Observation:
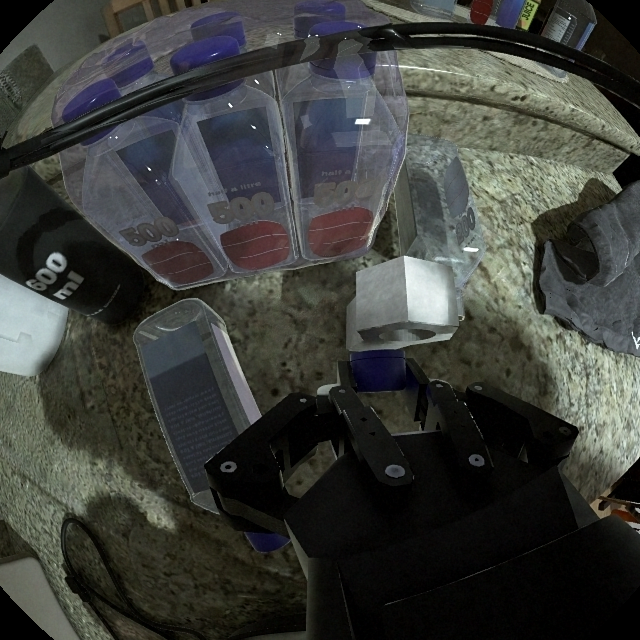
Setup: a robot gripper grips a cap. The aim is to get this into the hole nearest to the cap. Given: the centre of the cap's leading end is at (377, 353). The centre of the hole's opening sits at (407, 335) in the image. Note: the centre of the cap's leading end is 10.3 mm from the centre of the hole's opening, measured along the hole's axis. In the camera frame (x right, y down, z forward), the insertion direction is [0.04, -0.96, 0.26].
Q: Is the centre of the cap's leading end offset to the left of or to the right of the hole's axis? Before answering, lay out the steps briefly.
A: Leading end at (377, 353), hole at (407, 335)
Gap along the axis ≈ 10.3 mm
Pushed straight in, it lands at (377, 336)
Its miss has a component of 30.4 px to the left
Scale that way ≈ 1.71 px/mm
Offset = 30.4 / 1.71 = 17.8 mm
Answer: left
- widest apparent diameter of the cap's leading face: 55 px
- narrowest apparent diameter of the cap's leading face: 8 px
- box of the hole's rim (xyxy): [379, 329, 436, 341]
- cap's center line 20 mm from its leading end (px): (378, 388)
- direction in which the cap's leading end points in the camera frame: [-0.02, -0.96, 0.26]
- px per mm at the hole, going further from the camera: 0.4
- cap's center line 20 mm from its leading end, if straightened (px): (377, 388)
